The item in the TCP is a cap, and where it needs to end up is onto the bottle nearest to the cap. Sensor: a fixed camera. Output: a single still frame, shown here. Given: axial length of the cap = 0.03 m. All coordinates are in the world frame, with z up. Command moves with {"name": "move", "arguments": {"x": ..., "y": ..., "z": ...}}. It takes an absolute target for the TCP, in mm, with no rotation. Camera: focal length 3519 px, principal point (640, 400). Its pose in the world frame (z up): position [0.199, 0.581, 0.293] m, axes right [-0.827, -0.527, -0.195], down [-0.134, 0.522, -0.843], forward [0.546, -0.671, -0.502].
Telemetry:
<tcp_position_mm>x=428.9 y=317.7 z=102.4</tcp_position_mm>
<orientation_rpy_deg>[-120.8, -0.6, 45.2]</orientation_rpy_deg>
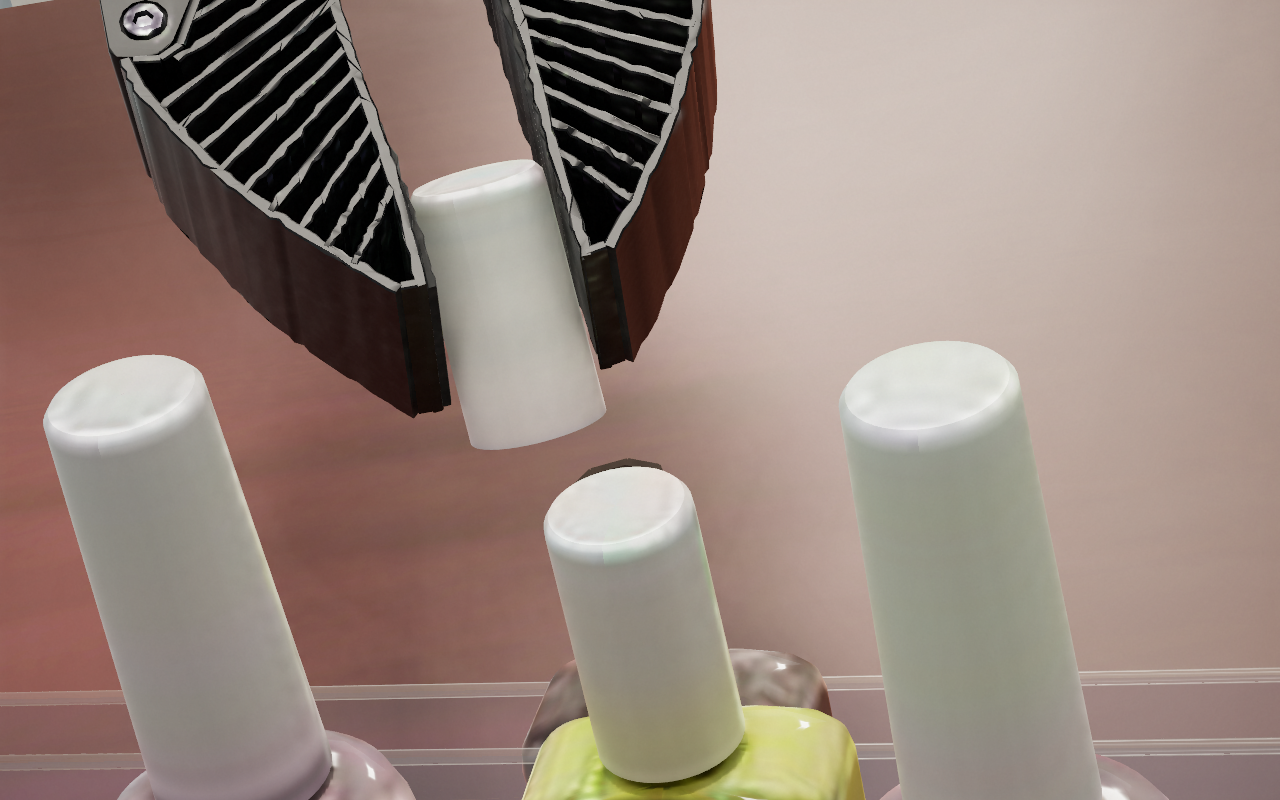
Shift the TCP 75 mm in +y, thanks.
{"name": "move", "arguments": {"x": 428.9, "y": 392.7, "z": 102.4}}

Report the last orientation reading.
[-120.8, -0.6, 45.2]
